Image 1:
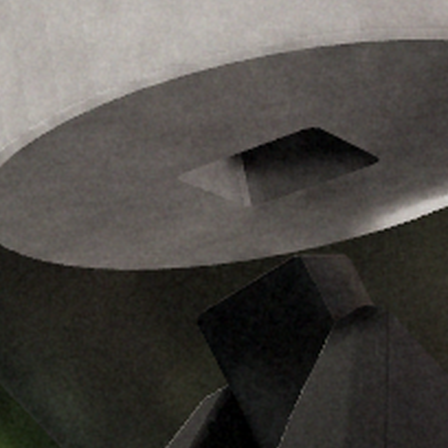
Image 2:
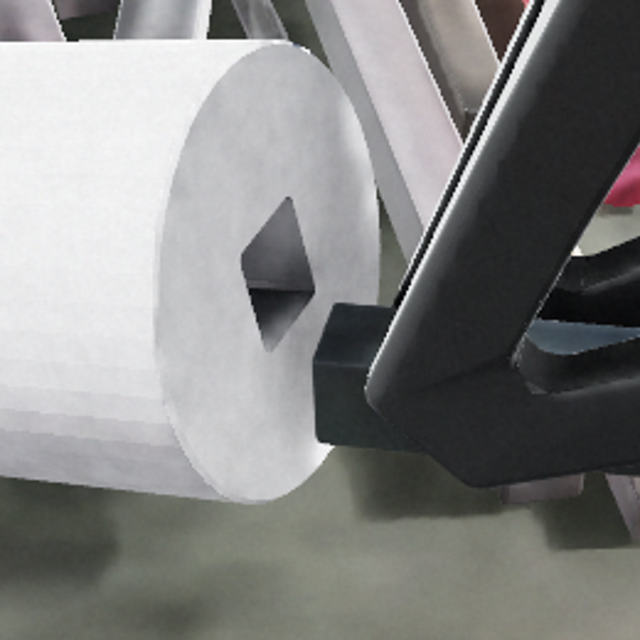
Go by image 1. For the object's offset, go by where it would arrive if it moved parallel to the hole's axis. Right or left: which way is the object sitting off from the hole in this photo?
left
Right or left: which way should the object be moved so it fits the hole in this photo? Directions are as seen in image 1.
right
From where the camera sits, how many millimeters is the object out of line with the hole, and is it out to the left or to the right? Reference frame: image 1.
2 mm, to the left
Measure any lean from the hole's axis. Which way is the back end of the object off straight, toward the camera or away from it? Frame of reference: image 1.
Away from the camera, by 5°.
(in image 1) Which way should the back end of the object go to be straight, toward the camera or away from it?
Toward the camera, by 5°.
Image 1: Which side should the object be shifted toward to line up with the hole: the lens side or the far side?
the lens side
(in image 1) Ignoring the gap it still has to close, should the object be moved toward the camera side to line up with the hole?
Yes
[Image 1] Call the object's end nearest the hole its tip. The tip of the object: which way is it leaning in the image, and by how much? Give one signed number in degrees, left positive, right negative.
16°
